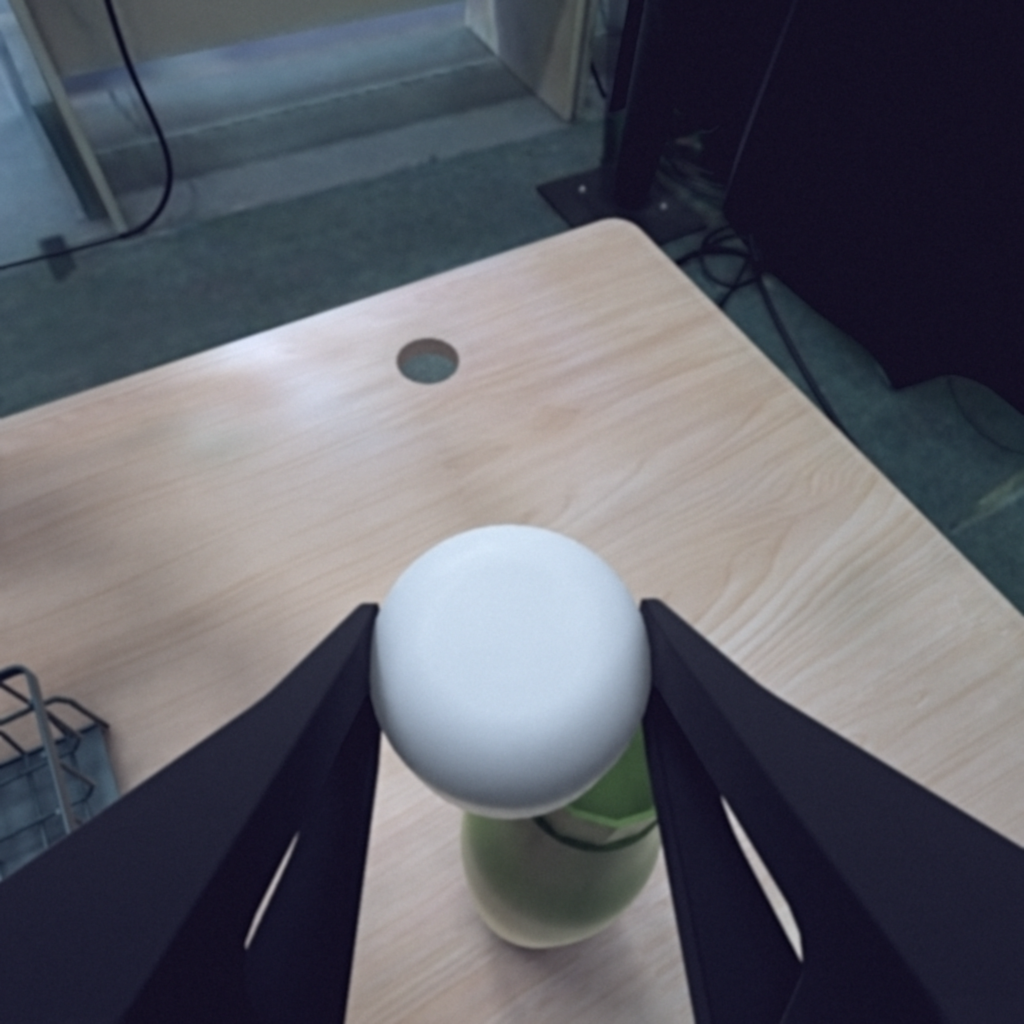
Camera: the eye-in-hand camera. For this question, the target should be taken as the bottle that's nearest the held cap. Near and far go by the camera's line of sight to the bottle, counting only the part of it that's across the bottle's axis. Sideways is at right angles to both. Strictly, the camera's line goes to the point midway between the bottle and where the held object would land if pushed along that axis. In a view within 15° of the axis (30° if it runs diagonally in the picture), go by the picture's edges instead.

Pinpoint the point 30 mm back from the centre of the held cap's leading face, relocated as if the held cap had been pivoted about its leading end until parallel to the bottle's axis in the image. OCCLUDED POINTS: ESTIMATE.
(519, 617)

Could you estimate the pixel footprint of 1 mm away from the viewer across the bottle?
4.5

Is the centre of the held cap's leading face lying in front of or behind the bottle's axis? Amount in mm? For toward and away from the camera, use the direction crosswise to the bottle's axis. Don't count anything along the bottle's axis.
In front, 10.3 mm

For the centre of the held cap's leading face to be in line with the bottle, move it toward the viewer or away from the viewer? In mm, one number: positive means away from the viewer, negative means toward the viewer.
10.3

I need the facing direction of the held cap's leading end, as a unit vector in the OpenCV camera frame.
[-0.02, 0.44, 0.90]

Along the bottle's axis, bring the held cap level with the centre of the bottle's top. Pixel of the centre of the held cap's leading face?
(501, 739)

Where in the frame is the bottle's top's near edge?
(580, 819)

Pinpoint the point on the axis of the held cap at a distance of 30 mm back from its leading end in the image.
(512, 638)

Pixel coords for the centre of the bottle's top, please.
(609, 735)

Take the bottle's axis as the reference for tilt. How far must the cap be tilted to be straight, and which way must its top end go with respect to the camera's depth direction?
6.4 degrees, top end away from the camera

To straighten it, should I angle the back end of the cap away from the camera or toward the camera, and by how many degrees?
Away from the camera, 6.4 degrees

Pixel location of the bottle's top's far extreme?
(635, 660)

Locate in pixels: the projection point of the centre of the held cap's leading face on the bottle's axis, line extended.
(641, 682)

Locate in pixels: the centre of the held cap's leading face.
(509, 686)
